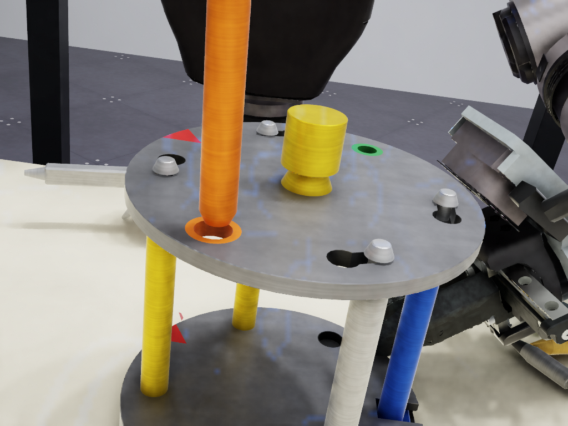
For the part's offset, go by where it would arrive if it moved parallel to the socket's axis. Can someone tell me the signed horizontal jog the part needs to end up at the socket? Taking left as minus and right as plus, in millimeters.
-1.0 mm

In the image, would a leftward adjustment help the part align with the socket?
Yes

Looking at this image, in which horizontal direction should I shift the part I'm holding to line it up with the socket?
To the left.

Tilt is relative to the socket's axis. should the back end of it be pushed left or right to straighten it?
right

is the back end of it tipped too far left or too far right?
left

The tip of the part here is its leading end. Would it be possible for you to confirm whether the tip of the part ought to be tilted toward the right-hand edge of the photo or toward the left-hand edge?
It ought to be tilted toward the left-hand edge.
